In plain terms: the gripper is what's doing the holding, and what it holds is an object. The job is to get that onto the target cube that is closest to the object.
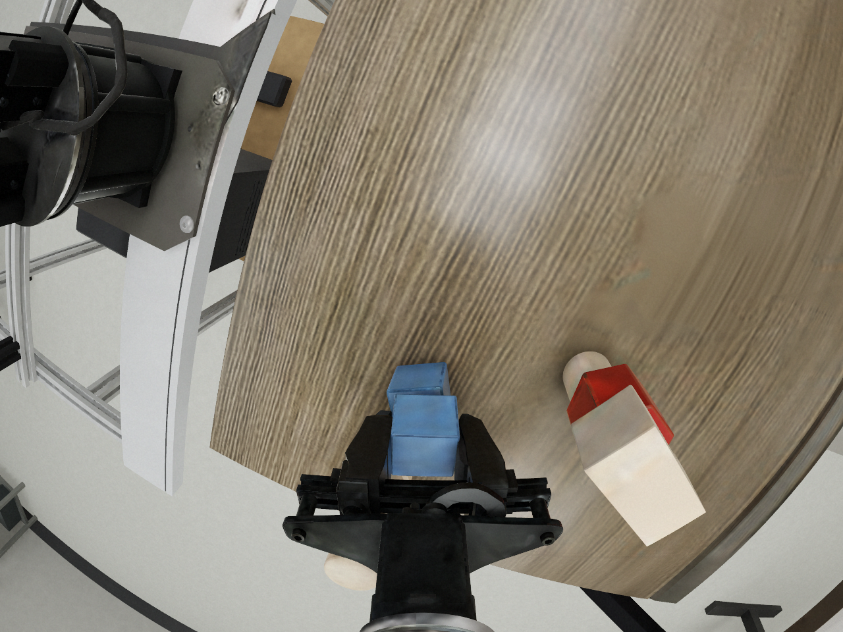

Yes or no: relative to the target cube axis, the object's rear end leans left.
no
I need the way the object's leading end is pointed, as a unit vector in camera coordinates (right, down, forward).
[0.01, -0.53, 0.85]
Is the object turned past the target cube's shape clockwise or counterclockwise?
clockwise
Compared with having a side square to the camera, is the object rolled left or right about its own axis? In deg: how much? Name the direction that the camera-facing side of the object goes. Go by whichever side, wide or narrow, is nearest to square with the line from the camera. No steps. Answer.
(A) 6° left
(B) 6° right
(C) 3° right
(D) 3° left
C
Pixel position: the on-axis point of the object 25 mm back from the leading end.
[423, 454]
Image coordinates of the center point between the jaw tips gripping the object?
[424, 432]
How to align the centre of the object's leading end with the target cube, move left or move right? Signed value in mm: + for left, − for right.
3.2
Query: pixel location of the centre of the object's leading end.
[424, 416]
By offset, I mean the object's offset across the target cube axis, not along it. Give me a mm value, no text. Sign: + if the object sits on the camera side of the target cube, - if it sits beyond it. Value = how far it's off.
4.9
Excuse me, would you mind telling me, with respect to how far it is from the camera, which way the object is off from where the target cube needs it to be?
Too near the camera
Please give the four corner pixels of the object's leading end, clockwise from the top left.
[394, 392], [456, 394], [451, 436], [394, 434]
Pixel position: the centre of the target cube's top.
[417, 414]
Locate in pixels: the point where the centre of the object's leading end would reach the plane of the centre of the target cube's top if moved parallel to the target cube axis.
[425, 408]
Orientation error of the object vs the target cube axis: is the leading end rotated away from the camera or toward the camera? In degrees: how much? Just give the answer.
toward, 10°
